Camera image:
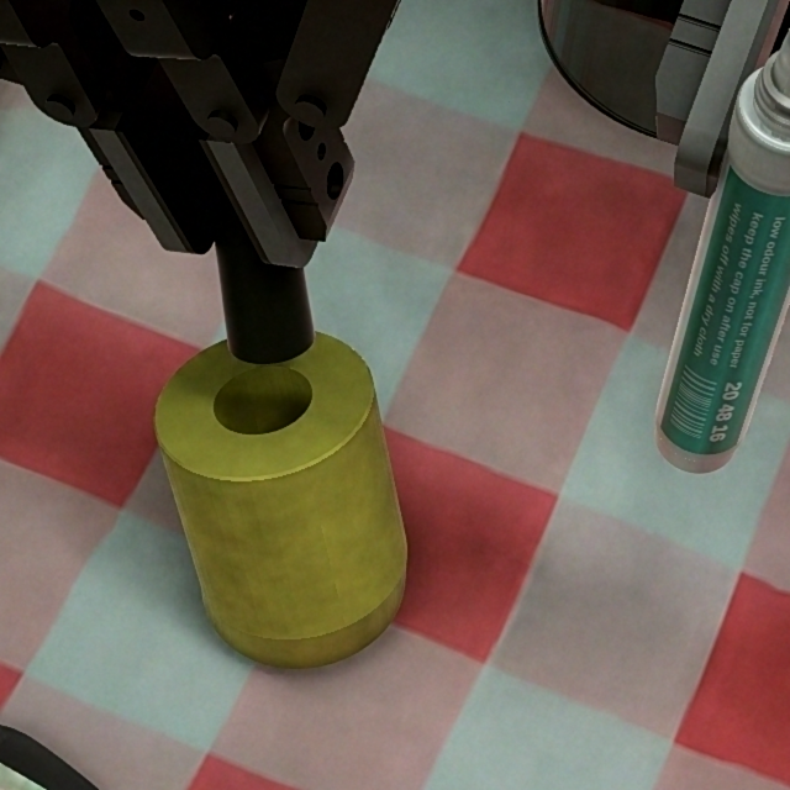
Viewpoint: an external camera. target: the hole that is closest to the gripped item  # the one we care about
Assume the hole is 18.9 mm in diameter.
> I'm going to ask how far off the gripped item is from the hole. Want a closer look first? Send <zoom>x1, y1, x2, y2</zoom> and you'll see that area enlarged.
<zoom>170, 240, 440, 510</zoom>
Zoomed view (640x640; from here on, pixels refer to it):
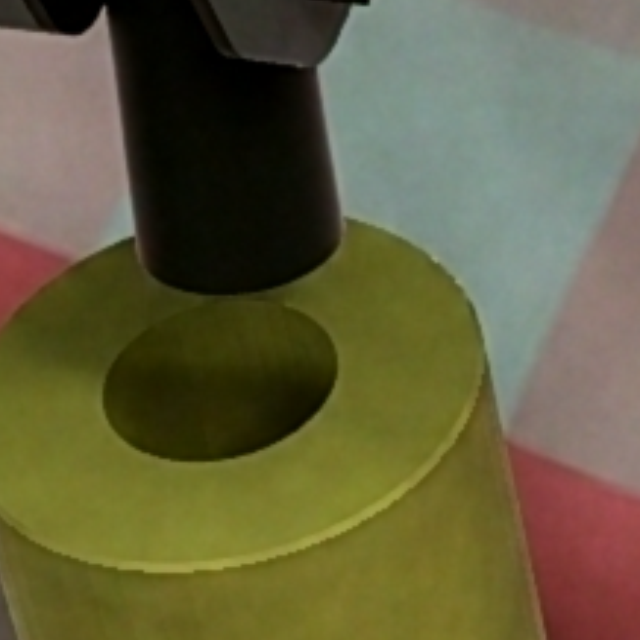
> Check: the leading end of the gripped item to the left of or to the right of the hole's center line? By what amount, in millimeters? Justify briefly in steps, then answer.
Leading end at (241, 244), hole at (220, 380)
Gap along the axis ≈ 12.8 mm
Pushed straight in, it lands at (271, 364)
Its miss has a component of 53.4 px to the right
Scale that way ≈ 12.65 px/mm
Offset = 53.4 / 12.65 = 4.2 mm
Final answer: Right, 4.2 mm
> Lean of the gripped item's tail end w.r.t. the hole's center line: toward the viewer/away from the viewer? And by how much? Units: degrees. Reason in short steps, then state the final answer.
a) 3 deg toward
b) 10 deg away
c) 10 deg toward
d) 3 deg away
If it were straight, the gripped item would be seen about 50° from end-on
It's seen about 60° from end-on
Its tail end leans 60 - 50 = 10° away from the viewer, so its leading end points toward the viewer
Final answer: b
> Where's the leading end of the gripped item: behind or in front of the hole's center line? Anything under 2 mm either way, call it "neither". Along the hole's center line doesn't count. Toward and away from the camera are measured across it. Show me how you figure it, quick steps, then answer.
Leading end at (241, 244), hole at (220, 380)
Gap along the axis ≈ 12.8 mm
Pushed straight in, it lands at (271, 364)
Its miss has a component of 2.5 px away from the viewer
Scale that way ≈ 8.23 px/mm
Offset = 2.5 / 8.23 = 0.3 mm
Final answer: neither
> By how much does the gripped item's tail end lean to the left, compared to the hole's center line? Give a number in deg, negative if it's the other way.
-5
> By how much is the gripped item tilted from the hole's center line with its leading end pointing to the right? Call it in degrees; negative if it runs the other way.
-5
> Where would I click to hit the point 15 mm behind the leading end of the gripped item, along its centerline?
(216, 75)
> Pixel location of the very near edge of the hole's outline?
(238, 457)
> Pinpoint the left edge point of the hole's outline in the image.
(103, 408)
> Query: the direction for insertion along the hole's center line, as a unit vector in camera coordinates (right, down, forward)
[0.15, 0.73, 0.66]
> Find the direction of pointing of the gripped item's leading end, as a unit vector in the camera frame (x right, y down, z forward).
[0.10, 0.85, 0.52]
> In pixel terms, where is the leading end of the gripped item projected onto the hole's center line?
(189, 259)
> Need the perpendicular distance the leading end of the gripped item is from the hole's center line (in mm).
4.2 mm
